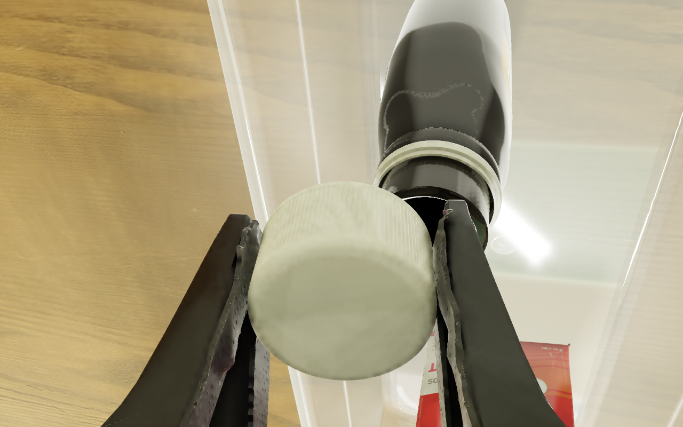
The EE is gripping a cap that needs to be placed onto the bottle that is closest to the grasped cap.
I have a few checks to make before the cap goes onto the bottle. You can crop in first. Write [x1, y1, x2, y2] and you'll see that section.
[170, 0, 550, 380]
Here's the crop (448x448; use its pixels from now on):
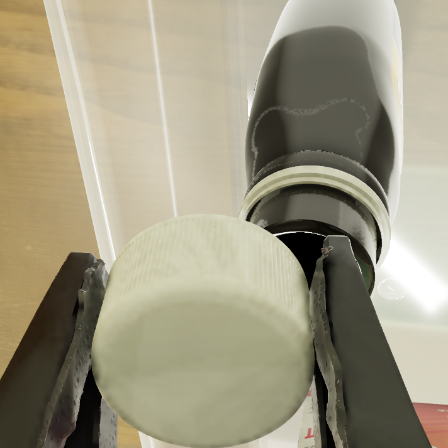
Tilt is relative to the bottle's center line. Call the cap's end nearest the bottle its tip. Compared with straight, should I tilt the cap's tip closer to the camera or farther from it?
Closer to the camera.
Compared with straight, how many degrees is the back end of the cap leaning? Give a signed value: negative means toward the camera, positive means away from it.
-7°
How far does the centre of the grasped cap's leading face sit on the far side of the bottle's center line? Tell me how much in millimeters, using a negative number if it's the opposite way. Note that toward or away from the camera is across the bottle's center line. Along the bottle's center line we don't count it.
-9.0
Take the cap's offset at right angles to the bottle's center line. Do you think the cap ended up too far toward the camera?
Yes
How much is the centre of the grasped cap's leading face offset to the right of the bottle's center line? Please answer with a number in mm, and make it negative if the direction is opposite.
-14.2
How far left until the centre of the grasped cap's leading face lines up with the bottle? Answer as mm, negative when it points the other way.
-14.2
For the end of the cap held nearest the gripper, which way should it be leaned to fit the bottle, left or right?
left
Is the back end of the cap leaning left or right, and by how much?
Right, 9°
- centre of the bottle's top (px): (304, 277)
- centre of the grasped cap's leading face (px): (207, 300)
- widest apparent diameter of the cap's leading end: 202 px
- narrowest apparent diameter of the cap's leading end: 162 px
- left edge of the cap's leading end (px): (106, 285)
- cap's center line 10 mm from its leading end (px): (203, 345)
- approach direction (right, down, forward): [0.23, -0.61, 0.76]
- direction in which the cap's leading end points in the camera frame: [0.05, -0.54, 0.84]
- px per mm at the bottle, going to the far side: 4.3
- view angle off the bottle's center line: 40 degrees
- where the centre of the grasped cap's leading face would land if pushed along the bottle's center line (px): (234, 218)
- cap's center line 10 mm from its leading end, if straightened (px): (190, 350)
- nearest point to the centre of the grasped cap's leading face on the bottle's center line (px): (289, 365)
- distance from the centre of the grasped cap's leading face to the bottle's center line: 16.8 mm
